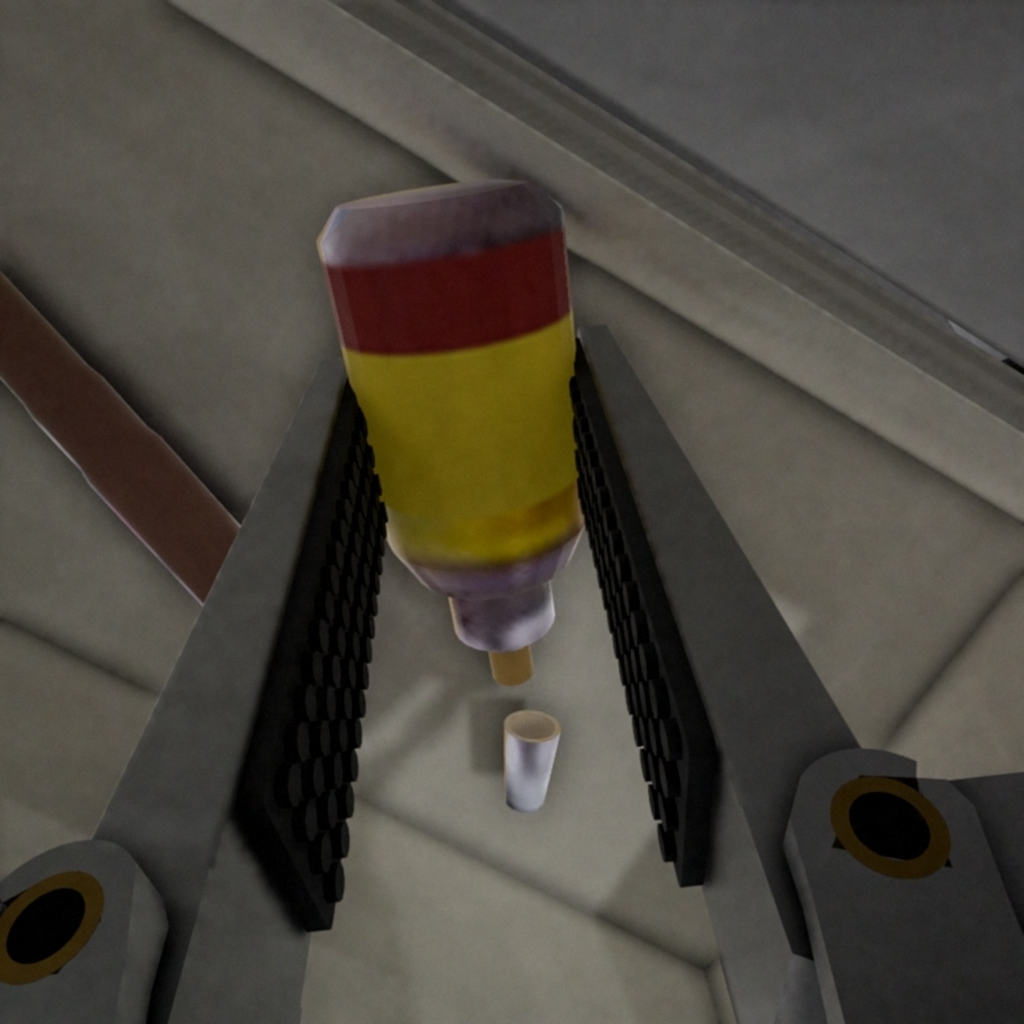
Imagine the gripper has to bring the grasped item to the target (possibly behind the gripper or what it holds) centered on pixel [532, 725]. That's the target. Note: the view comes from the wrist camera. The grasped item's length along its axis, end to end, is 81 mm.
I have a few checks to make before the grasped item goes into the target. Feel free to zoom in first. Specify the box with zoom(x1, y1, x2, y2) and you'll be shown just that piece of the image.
zoom(380, 520, 670, 810)
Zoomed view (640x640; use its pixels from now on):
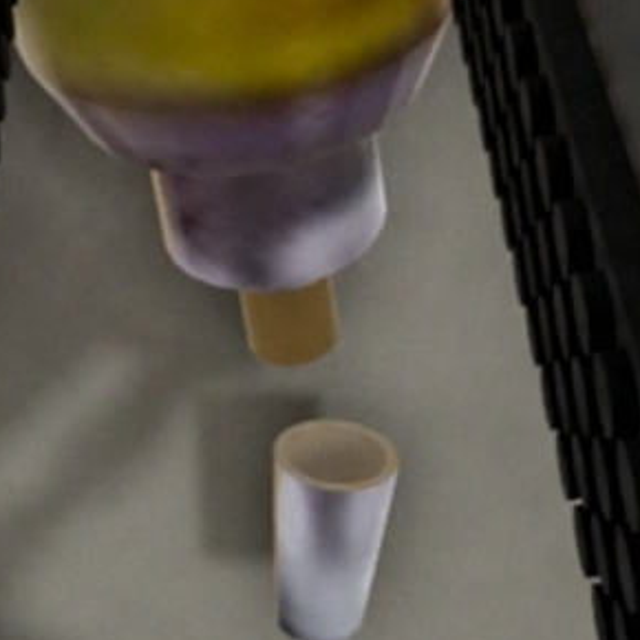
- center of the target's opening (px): [336, 454]
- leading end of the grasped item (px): [294, 335]
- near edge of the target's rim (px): [333, 484]
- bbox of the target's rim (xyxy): [285, 426, 387, 484]
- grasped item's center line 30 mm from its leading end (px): [242, 16]
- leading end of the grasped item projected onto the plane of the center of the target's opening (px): [281, 463]

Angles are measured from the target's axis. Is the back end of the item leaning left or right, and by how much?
Left, 11.6°

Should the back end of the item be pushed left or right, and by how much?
Right, 11.6°

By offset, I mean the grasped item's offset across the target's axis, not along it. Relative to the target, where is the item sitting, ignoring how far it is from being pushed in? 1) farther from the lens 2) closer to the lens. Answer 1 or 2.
2

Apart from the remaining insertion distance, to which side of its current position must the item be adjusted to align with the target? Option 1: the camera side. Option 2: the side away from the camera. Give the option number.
2

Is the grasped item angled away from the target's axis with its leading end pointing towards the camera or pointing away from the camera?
away

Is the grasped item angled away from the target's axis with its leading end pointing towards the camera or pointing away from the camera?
away

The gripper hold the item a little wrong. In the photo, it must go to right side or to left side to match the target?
Right side

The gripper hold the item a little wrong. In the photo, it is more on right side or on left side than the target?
Left side
